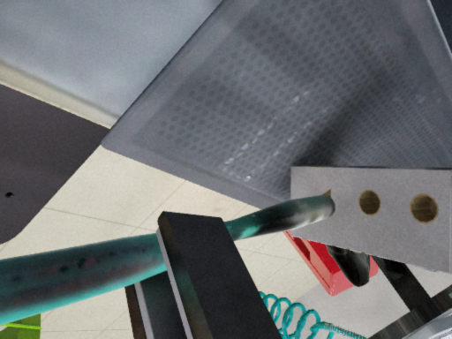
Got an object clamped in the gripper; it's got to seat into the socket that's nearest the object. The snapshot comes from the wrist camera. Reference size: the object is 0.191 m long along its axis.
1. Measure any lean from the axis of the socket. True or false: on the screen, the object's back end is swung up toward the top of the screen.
False
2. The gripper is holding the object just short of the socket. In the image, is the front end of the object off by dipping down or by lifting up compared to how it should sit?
up
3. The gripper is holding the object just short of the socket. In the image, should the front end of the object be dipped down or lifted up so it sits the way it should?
down
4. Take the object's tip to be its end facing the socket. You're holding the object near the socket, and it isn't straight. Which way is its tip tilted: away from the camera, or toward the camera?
away
